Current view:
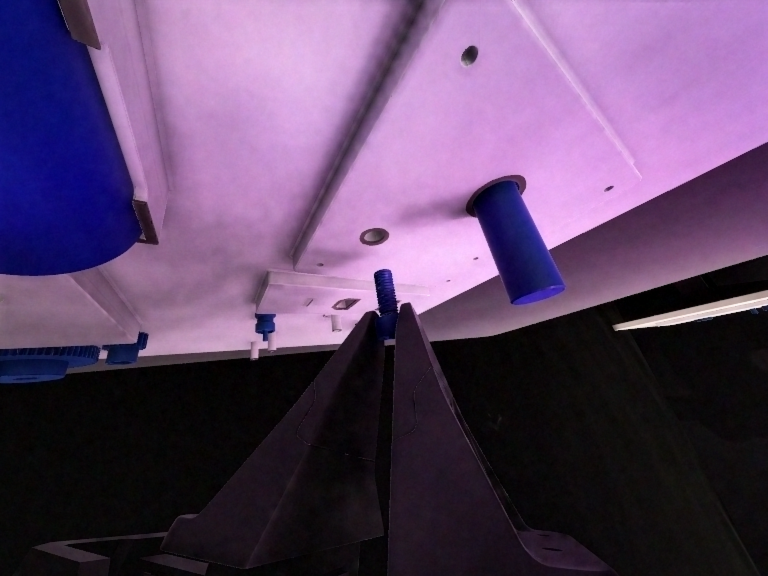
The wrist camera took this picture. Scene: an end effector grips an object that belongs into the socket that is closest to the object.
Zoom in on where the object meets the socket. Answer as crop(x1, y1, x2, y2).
crop(300, 170, 470, 340)
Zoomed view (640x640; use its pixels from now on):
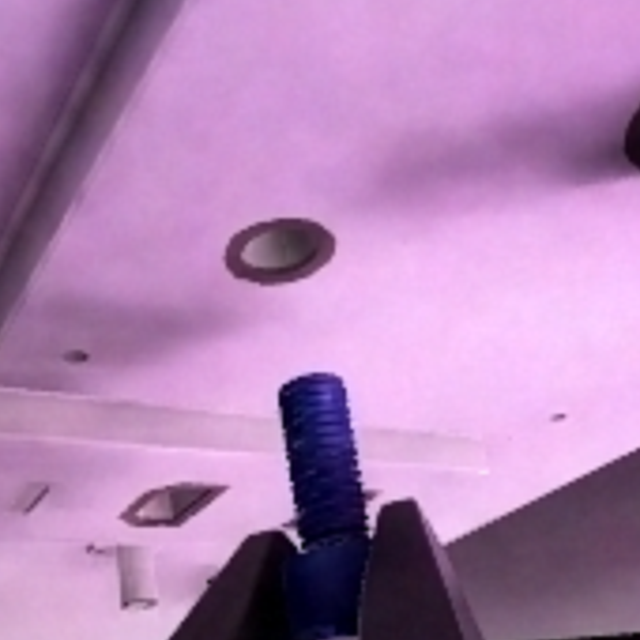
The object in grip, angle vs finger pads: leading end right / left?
left
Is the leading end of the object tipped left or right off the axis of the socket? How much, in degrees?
right, 1 degree
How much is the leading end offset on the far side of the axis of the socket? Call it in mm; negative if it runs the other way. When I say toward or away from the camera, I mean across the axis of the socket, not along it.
9
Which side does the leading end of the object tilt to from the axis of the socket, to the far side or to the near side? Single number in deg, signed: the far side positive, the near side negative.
-1
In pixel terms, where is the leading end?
(311, 387)
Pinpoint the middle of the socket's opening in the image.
(280, 253)
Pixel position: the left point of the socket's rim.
(241, 260)
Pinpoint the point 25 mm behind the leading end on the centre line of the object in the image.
(347, 598)
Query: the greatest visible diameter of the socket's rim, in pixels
78 px
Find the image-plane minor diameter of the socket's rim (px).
44 px
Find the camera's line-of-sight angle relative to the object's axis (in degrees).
66 degrees
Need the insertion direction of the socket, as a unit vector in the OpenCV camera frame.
[-0.17, -0.92, 0.37]
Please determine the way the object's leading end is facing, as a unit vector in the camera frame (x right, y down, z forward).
[-0.16, -0.93, 0.34]
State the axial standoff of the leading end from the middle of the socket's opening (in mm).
13 mm
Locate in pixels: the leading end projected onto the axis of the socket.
(298, 352)
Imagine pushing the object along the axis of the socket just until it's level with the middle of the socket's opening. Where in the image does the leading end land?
(293, 294)
